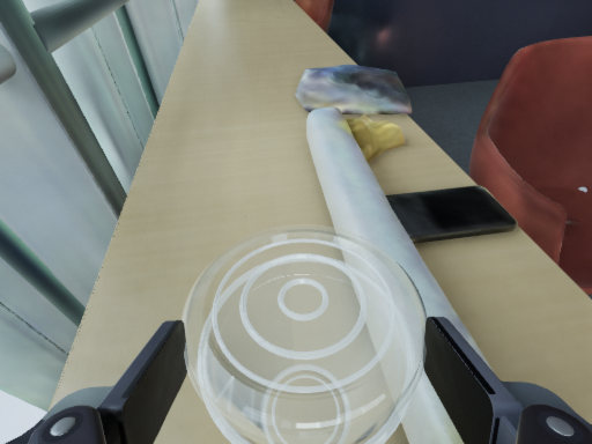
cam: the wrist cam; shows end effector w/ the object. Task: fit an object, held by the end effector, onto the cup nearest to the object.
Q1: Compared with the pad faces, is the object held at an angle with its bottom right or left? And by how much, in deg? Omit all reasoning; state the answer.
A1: 0°
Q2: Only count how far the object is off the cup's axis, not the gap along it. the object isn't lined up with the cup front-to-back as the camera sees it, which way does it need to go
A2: forward, toward the camera
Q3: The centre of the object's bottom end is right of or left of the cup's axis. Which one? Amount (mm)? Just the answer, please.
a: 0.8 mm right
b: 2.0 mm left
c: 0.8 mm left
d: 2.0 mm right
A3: c
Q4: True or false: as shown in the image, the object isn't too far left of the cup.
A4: False
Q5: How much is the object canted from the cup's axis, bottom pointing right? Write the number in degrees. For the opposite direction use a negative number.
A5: 0
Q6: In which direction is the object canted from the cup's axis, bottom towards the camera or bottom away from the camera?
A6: towards
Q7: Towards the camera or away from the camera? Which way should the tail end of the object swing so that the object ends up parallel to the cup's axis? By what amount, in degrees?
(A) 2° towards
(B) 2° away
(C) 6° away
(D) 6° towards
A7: D
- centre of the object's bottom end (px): (303, 310)
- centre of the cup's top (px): (305, 335)
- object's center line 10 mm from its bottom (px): (303, 294)
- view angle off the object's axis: 36°
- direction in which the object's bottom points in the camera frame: [0.02, 0.79, 0.61]
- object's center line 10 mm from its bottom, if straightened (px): (303, 297)
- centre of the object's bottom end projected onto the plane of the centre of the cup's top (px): (303, 326)
